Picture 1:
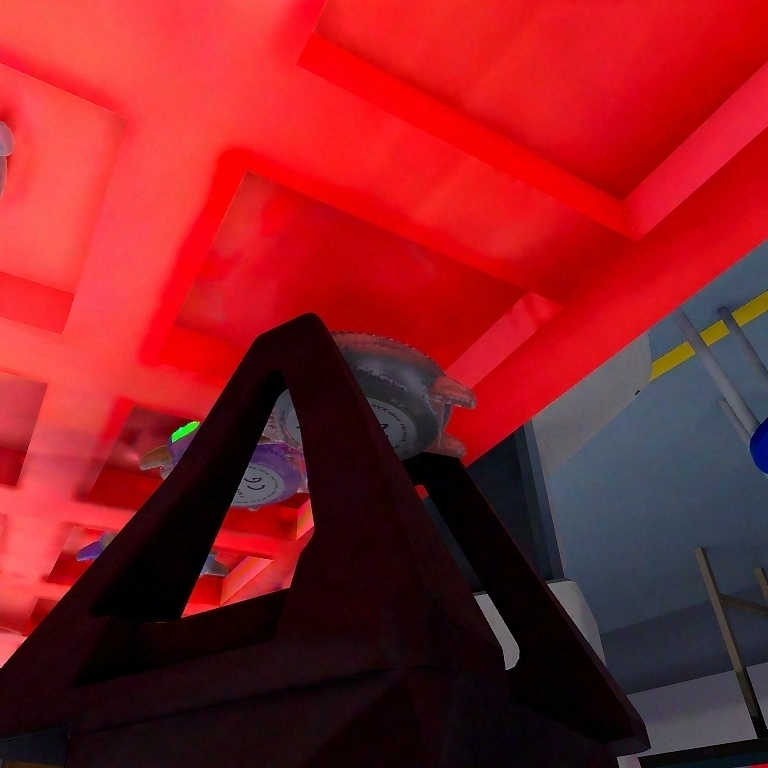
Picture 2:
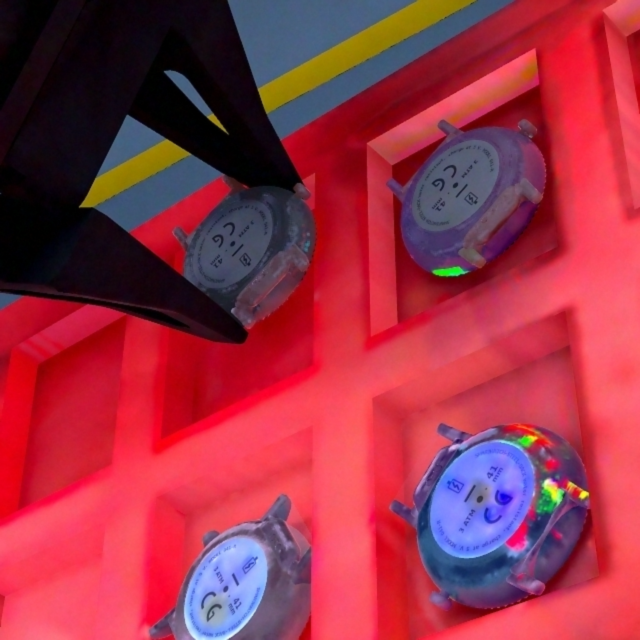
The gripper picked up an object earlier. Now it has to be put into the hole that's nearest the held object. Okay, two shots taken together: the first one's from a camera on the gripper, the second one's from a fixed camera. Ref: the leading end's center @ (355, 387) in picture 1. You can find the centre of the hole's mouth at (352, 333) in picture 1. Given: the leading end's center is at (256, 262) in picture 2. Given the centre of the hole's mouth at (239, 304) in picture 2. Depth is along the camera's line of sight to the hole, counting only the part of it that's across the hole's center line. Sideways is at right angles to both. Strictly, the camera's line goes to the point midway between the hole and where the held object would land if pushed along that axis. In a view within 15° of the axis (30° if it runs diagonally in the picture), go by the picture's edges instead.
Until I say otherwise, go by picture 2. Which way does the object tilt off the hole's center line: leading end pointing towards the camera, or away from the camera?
away
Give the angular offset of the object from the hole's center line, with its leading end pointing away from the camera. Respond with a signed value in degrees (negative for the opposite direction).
6
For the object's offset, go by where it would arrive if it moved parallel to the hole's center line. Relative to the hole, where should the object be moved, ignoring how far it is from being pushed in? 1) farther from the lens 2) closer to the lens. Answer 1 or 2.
1
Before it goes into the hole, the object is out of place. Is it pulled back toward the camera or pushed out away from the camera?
Pulled back
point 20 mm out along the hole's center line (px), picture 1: (353, 412)
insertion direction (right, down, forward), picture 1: [-0.04, -0.80, 0.59]
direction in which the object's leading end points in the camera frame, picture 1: [0.07, -0.82, 0.57]
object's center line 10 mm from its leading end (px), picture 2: (234, 245)
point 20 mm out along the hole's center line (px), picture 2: (189, 269)
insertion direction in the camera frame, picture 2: [0.64, 0.48, 0.60]
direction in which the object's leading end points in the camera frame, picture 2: [0.58, 0.45, 0.68]
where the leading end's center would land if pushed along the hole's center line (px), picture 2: (268, 271)
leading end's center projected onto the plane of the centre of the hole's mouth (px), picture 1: (355, 369)
